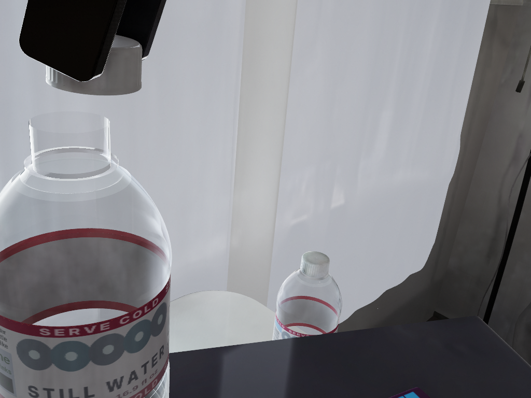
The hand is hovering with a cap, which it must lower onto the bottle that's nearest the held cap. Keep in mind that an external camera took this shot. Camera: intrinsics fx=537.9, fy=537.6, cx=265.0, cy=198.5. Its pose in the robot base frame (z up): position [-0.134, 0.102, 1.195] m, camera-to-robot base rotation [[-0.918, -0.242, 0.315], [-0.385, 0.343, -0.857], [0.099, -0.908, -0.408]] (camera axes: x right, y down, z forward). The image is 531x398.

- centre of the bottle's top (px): (72, 159)
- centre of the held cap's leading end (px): (94, 82)
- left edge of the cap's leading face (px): (45, 79)
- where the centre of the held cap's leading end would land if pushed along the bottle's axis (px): (97, 162)
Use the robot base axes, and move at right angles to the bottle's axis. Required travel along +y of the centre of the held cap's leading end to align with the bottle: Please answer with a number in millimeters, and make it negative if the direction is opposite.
3
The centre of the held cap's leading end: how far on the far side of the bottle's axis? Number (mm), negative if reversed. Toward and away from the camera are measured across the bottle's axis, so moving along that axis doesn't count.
-3
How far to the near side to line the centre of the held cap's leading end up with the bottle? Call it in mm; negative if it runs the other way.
-3
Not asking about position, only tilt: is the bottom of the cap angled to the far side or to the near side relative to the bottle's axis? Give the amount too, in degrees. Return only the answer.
1 deg to the far side
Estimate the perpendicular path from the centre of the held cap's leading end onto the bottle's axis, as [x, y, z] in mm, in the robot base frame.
[7.7, 2.7, 0.0]
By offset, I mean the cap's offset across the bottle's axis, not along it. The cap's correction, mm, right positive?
-8 mm
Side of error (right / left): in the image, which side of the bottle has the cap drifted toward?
Right
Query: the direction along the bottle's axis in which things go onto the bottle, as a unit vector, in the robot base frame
[0.00, 0.00, -1.00]
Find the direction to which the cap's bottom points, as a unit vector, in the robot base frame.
[0.04, 0.01, -1.00]
